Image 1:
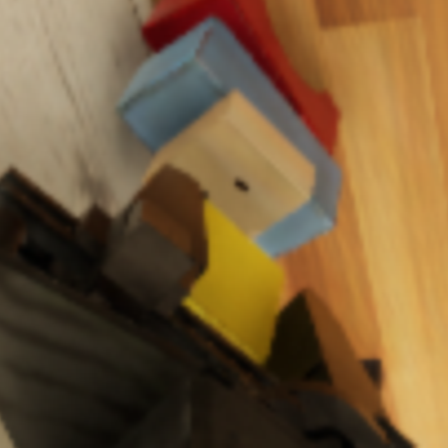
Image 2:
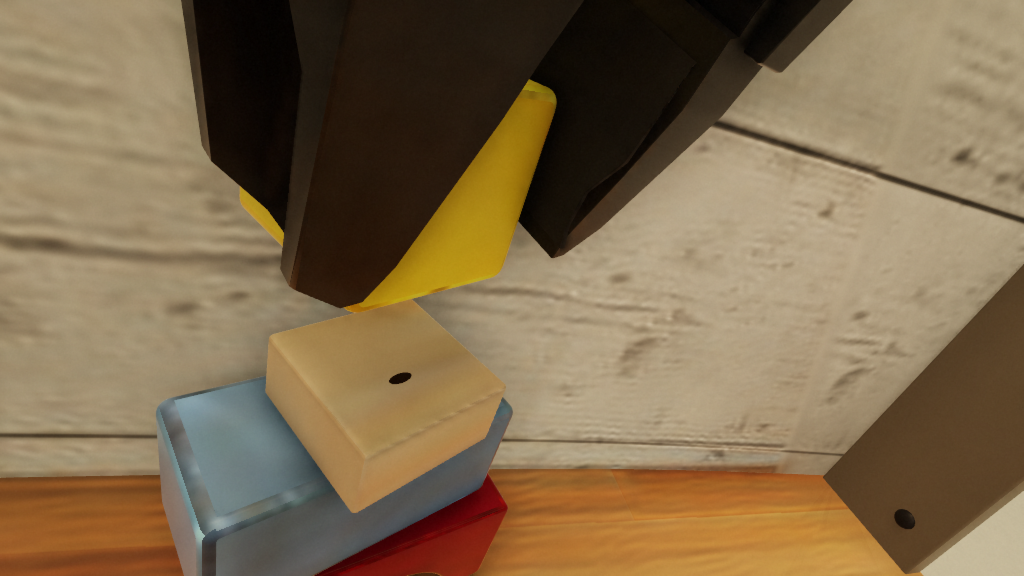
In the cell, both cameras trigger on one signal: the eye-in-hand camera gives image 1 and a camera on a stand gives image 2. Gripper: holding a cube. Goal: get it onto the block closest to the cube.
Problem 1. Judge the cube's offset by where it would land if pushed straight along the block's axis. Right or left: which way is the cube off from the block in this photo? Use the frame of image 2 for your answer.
It's off to the left.

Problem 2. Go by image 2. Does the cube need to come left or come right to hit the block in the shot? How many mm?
Right, 7 mm

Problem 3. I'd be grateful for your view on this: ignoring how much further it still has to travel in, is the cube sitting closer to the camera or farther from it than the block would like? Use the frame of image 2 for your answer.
farther

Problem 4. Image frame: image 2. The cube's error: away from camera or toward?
Away from the camera.

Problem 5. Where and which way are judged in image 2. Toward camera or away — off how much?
3 mm away from the camera.
